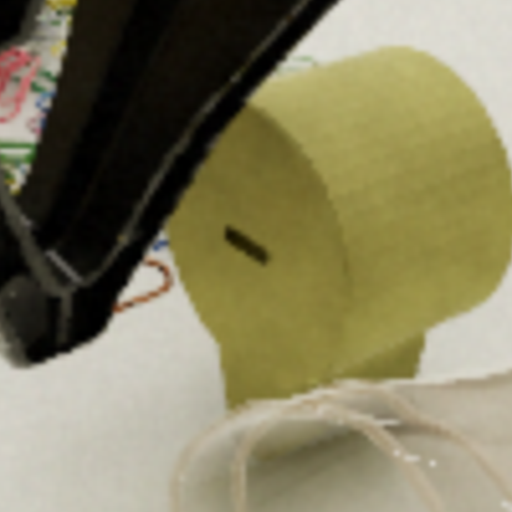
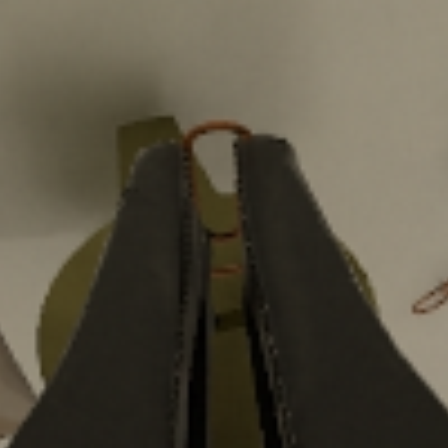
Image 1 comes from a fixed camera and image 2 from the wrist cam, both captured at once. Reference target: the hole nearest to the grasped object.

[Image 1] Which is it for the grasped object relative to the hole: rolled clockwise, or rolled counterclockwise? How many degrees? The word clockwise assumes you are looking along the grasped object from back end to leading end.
clockwise, 11.0°

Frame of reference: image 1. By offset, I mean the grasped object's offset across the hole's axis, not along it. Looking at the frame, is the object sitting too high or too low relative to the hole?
Too high

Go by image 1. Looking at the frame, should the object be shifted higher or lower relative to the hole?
Lower

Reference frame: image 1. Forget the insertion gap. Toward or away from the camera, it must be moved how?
Toward the camera
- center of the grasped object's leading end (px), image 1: (168, 268)
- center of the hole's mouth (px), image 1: (246, 245)
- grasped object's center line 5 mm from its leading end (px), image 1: (137, 279)
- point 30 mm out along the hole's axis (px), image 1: (61, 321)
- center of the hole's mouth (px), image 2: (206, 326)
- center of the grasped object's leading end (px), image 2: (225, 273)
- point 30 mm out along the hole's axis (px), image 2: (186, 202)
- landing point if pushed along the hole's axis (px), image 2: (229, 313)
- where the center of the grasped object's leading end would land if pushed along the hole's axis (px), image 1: (232, 243)
